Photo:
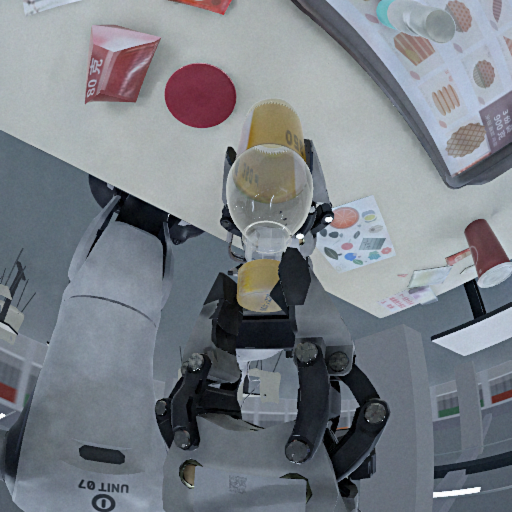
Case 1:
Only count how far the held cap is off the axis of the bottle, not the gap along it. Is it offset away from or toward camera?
Toward
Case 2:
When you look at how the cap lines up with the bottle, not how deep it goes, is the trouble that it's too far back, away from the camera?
No
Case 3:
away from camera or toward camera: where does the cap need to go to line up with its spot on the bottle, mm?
away from camera, 4.3 mm
